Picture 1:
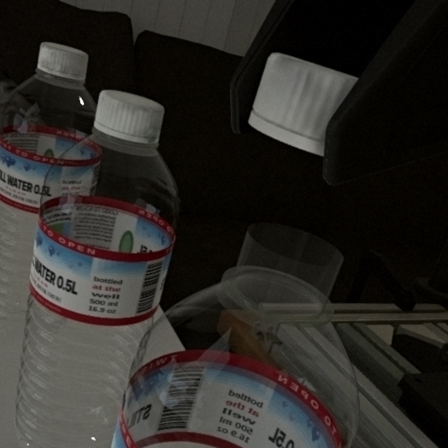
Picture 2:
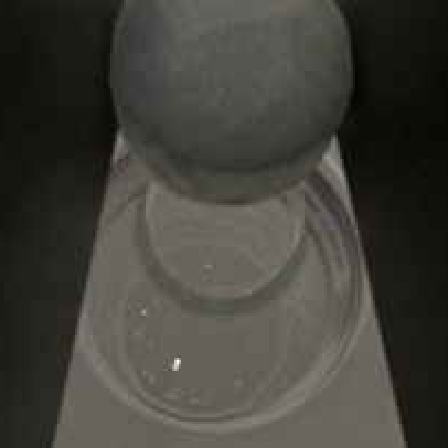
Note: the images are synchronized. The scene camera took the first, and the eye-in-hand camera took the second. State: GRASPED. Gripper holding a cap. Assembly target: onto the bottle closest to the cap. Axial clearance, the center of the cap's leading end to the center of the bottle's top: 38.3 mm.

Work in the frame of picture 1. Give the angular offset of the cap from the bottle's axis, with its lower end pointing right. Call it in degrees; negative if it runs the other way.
-1.0
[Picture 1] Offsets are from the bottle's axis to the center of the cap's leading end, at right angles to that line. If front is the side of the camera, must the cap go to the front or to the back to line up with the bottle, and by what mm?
To the back, 6.7 mm.
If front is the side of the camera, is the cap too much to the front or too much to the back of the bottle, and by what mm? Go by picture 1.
Too much to the front, 6.7 mm.
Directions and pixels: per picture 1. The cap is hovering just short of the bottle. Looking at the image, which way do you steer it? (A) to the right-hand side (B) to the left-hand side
A
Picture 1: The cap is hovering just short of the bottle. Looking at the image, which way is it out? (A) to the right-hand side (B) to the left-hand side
B
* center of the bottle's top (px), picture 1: [278, 291]
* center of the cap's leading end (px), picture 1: [311, 141]
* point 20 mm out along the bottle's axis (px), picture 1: [304, 218]
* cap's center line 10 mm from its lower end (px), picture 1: [328, 94]
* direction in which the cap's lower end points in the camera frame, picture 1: [-0.28, 0.86, 0.43]
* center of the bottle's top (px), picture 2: [221, 223]
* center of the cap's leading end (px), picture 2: [226, 98]
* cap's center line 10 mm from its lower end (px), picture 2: [229, 68]
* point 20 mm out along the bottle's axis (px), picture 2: [227, 194]
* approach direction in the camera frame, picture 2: [-0.02, 0.41, 0.91]
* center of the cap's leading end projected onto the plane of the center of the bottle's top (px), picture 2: [215, 178]
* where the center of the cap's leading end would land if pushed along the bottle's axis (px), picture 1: [259, 295]
